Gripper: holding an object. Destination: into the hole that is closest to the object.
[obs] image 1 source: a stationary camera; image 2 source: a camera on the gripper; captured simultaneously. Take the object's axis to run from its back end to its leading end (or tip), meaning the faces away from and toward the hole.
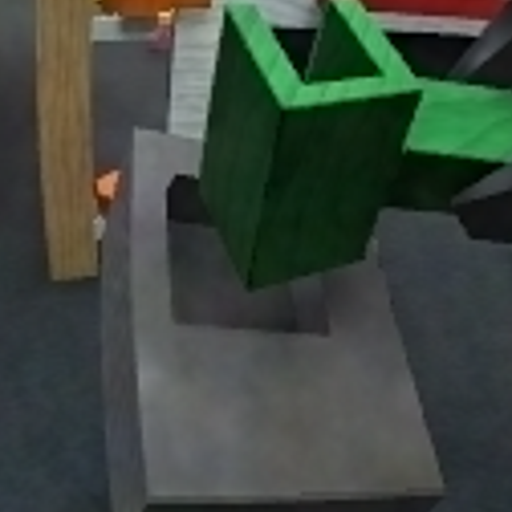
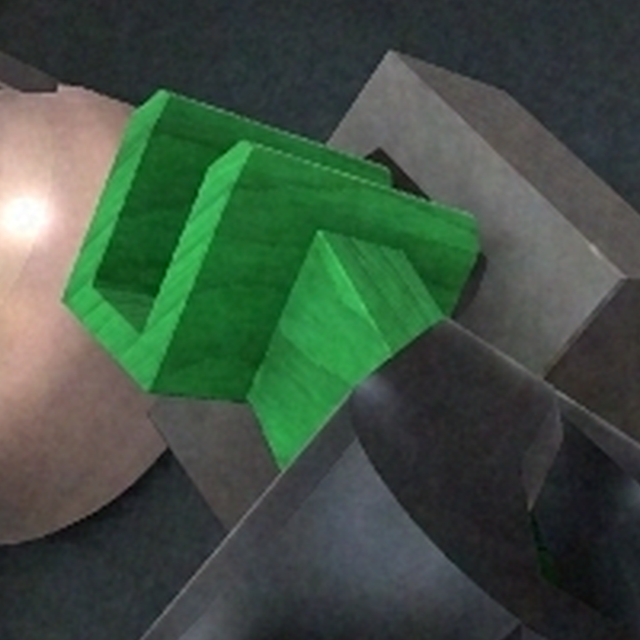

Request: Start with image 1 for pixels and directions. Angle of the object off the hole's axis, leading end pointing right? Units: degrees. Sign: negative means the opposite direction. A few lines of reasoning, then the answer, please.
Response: Leading end at (275, 219)
30 mm back along its center line: (305, 90)
If it were straight, that would be at (338, 95)
The difference has a component of 31.9 px left
At about 6.16 px/mm, that's 31.9 / 6.16 = 5.2 mm
Its back end leans asin(5.2 / 30) = 10° that way, so its leading end points right
Final answer: +10
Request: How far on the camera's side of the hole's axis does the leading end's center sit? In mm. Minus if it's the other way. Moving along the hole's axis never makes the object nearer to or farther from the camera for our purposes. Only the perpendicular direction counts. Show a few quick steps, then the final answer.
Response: Image 1: leading end at (275, 219), hole at (243, 251)
Image 2: leading end at (393, 288), hole at (366, 291)
Let g be the gap along the axis, d the offset away from image 1's camera, and s the offset to the right in image 1
s ≈ 2.7 mm
In image 1 it looks 7.9 mm out along the axis: 0.7 g + 0.72 d - 0.01 s = 7.9
In image 2 it looks -3.8 mm out along the axis: 0.61 g - 0.72 d - 0.33 s = -3.8
Solving: g = 3.8 mm, d = 7.3 mm
Final answer: -7.3
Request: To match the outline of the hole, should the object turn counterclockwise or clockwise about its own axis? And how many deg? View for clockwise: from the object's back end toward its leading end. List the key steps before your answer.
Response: Across its leading end, its midline runs from (217, 232) to (330, 206)
Matched to the hole, that would run from (213, 218) to (335, 219)
So it's rolled about 16° counterclockwise
Final answer: clockwise, 16°
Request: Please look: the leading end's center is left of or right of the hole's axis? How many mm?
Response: right, 2.7 mm
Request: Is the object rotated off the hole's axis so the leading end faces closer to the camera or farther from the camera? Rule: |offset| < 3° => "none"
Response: farther
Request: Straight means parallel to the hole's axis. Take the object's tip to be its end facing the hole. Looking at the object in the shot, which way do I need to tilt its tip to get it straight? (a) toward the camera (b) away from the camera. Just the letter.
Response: a
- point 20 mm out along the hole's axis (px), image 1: (280, 173)
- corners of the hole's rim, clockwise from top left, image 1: (165, 171), (303, 194), (332, 336), (172, 323)
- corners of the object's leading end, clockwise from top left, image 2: (383, 166), (492, 227), (404, 419), (307, 341)
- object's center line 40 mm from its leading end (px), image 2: (144, 231)
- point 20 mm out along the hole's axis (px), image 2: (272, 287)
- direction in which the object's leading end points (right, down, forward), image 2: [0.67, 0.16, 0.72]
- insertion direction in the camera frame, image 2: [0.57, 0.03, 0.82]
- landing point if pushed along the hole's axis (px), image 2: (409, 288)
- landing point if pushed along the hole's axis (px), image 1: (268, 232)
